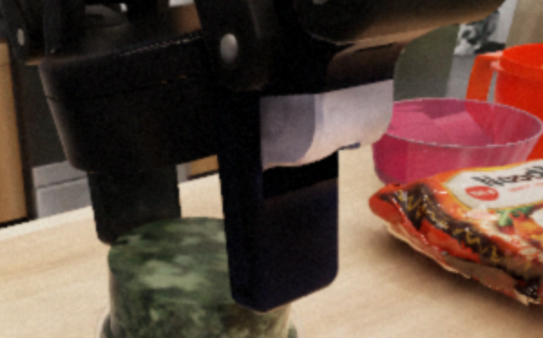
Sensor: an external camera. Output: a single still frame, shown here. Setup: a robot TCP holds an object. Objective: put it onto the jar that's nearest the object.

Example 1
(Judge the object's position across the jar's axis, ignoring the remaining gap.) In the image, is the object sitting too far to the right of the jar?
No
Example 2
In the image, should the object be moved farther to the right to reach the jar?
Yes
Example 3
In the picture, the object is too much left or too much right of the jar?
Too much left
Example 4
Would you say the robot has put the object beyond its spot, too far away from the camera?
Yes
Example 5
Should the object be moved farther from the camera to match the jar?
No
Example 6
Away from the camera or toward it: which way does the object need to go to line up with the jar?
toward
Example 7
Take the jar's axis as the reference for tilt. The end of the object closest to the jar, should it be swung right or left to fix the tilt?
It should be swung left.
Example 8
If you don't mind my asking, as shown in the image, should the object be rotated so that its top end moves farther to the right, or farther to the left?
Its top end should move 14° farther to the right.
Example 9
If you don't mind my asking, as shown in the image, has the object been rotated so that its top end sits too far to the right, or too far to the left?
Its top end sits 14° too far to the left.
